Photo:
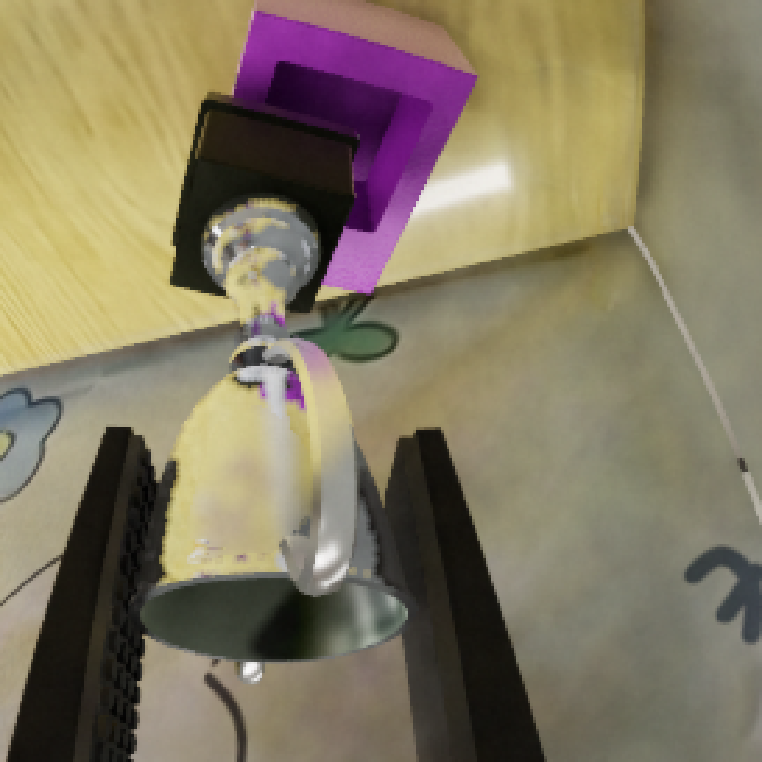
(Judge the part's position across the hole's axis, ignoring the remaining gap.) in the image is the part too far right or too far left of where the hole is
too far left
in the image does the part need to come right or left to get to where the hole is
right
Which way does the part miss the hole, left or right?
left
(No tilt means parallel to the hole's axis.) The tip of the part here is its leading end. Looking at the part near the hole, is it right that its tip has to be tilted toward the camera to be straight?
Yes
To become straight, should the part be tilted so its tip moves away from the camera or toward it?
It should be tilted so its tip moves toward the camera.
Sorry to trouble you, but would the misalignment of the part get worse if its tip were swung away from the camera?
Yes
